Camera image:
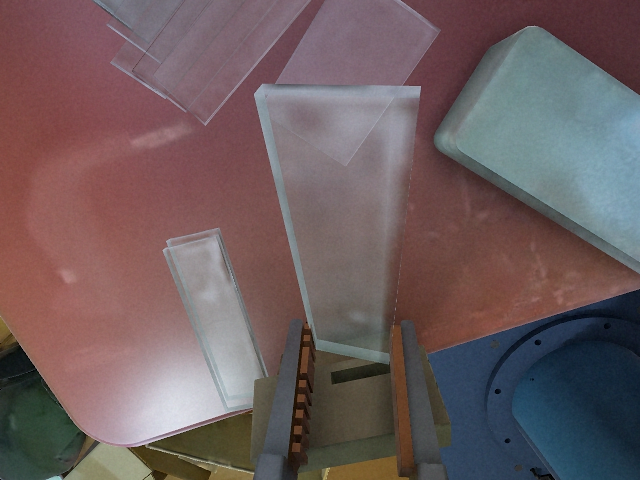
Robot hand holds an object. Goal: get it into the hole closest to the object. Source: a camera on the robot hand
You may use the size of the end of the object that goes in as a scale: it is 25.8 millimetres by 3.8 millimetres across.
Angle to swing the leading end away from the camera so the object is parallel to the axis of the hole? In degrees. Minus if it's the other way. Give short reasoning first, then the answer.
Leading end at (351, 351)
50 mm back along its center line: (344, 257)
If it were straight, that would be at (315, 247)
The difference has a component of 16.2 px towards the camera
At about 2.8 px/mm, that's 16.2 / 2.8 = 5.8 mm
Its back end leans asin(5.8 / 50) = 7° that way, so its leading end points away from the camera
Answer: -7
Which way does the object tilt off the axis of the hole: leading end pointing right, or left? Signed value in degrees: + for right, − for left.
-7
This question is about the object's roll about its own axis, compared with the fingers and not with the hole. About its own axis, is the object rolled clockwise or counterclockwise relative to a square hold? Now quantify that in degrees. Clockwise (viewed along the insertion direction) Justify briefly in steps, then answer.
Across its leading end, its midline runs from (315, 344) to (389, 359)
Square in the fingers, that would run from (314, 350) to (390, 352)
So it's rolled about 11° clockwise
Answer: 11° clockwise
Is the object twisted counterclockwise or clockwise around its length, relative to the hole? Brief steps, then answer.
Across its leading end, its midline runs from (315, 344) to (389, 359)
Matched to the hole, that would run from (314, 356) to (389, 346)
So it's rolled about 21° clockwise
Answer: clockwise
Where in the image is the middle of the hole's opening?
(366, 371)
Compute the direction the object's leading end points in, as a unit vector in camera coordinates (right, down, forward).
[0.10, 0.68, 0.73]
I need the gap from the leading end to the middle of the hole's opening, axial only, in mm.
15.2
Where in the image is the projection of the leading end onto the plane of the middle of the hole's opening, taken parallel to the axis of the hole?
(359, 372)
